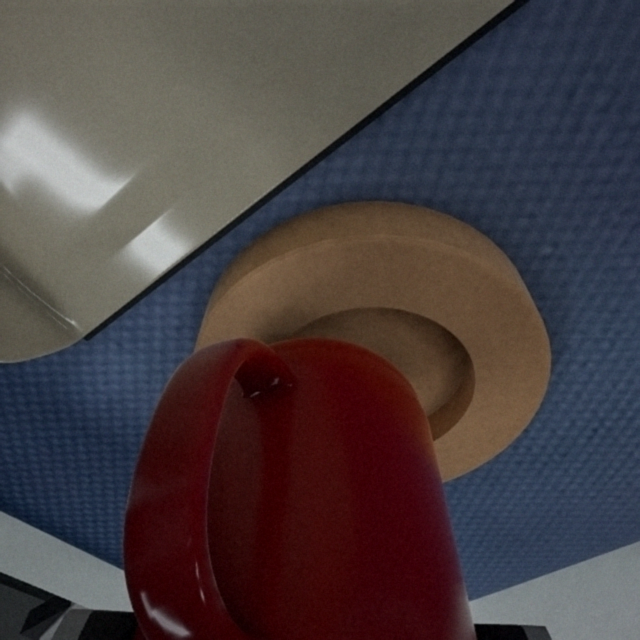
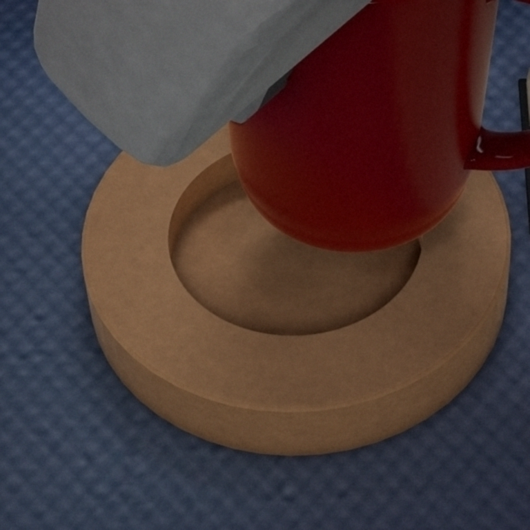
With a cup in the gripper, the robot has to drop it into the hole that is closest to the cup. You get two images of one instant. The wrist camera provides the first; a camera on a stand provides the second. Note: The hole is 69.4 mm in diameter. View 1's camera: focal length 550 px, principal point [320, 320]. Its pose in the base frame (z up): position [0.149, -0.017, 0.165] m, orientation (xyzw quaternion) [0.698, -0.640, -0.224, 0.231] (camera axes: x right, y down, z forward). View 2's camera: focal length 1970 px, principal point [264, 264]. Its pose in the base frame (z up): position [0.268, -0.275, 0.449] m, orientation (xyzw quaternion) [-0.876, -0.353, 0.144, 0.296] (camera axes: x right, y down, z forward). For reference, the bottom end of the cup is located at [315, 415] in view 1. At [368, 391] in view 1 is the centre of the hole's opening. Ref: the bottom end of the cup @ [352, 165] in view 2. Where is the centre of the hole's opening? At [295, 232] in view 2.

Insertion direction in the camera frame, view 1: [0.02, -0.61, 0.79]
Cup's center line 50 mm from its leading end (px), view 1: [309, 576]
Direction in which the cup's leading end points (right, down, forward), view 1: [0.02, -0.59, 0.81]
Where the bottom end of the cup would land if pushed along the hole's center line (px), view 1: [317, 376]
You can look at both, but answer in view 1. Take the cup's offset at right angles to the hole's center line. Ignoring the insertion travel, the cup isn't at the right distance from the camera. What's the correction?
Move it farther from the camera.
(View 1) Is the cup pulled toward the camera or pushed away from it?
pulled
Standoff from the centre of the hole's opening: 17 mm
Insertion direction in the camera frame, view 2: [0.04, 0.62, 0.78]
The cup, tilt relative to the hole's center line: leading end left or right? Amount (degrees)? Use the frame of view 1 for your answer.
0°
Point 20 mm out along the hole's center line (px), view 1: [372, 438]
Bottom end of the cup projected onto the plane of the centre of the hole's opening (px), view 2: [353, 206]
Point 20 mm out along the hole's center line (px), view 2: [292, 184]
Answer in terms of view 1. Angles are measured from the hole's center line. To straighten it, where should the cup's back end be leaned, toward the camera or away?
It should be leaned away from the camera.
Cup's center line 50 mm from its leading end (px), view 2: [356, 34]
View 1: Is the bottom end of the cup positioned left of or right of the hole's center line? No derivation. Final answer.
Left
